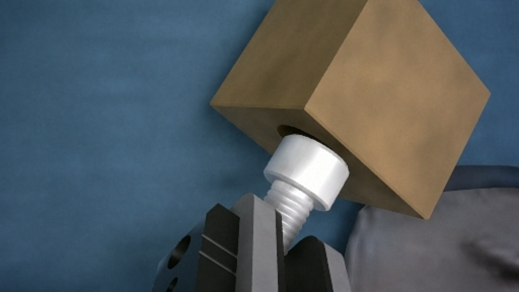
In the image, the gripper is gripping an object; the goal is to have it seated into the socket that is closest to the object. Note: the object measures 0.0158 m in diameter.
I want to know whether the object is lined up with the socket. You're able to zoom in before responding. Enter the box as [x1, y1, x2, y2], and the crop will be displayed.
[220, 70, 410, 260]
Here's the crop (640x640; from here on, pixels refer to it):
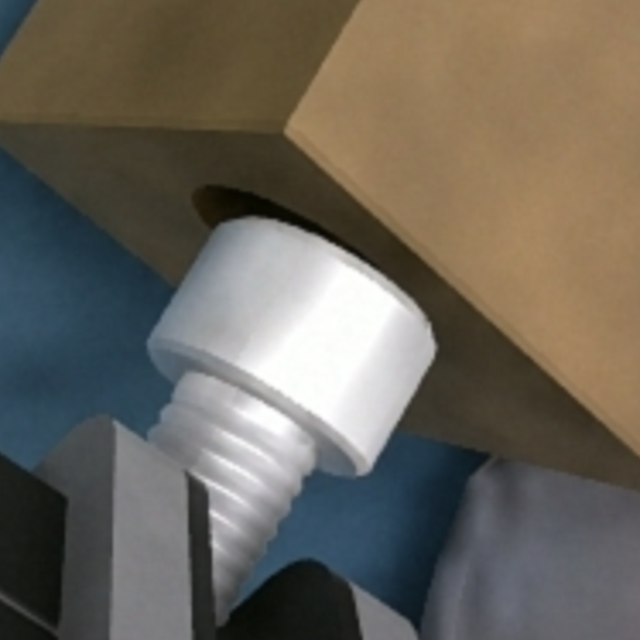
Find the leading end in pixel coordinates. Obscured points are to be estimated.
(331, 279)
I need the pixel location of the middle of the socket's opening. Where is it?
(297, 254)
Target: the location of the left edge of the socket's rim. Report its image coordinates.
(191, 194)
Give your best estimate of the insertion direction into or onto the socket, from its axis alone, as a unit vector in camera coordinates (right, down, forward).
[0.50, -0.83, 0.23]
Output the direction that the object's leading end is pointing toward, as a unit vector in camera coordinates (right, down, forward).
[0.51, -0.83, 0.23]
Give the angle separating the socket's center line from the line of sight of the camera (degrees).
73.7 degrees
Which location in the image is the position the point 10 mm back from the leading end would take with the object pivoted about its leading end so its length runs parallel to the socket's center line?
(253, 414)
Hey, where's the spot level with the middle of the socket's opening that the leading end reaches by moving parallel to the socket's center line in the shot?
(352, 241)
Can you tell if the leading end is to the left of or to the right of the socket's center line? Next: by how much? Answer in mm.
right, 3 mm
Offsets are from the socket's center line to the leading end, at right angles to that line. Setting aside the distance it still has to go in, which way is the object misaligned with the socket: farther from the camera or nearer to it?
Nearer
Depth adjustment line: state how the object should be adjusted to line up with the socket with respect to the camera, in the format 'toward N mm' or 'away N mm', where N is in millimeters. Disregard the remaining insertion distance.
away 9 mm
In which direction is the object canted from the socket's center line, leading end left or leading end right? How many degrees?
right, 0.6 degrees
